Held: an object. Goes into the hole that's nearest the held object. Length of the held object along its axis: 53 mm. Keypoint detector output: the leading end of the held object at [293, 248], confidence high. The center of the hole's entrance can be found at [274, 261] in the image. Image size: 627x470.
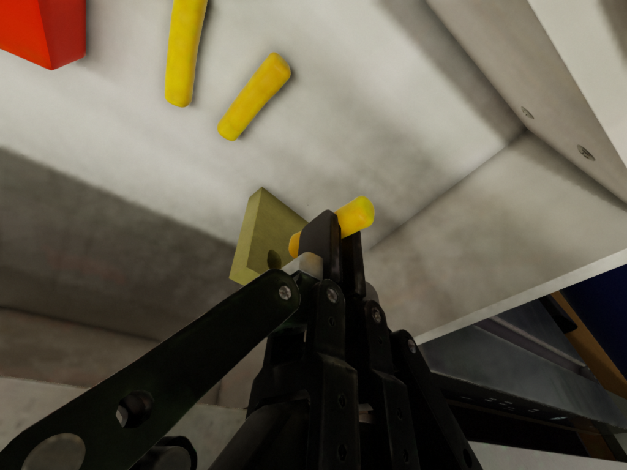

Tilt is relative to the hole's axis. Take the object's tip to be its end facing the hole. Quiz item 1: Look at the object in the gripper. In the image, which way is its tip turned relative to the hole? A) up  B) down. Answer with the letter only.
A
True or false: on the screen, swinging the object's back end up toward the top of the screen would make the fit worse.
False
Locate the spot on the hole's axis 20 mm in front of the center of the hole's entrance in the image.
[296, 247]
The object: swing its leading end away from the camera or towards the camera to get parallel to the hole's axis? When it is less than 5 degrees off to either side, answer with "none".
Towards
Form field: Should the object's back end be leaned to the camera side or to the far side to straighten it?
The back end should be leaned 13° to the far side.
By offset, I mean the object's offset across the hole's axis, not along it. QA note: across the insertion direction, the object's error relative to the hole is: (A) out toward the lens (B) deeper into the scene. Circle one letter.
A
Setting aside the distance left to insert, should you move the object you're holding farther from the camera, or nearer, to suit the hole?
Farther
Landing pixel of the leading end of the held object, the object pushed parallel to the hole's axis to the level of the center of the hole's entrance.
[265, 266]
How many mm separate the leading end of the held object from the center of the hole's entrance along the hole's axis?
24 mm
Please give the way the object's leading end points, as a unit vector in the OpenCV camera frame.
[-0.65, 0.35, 0.67]
